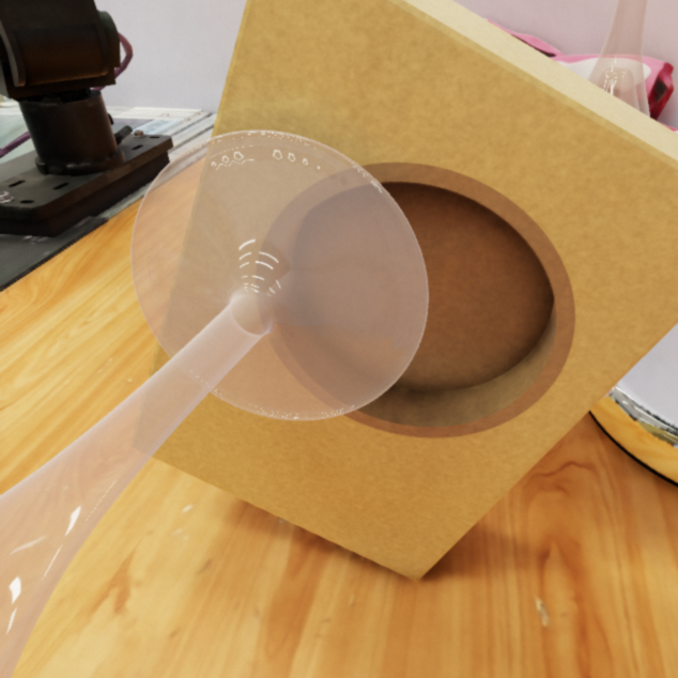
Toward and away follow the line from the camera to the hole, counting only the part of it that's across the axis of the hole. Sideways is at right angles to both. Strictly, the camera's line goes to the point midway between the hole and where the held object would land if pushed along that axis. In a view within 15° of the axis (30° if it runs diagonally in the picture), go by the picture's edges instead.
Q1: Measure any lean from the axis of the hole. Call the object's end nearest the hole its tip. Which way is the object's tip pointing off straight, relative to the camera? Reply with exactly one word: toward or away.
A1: away

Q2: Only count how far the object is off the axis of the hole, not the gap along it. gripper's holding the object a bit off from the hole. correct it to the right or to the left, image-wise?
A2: to the right

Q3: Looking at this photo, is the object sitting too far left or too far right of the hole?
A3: It's sitting too far left.
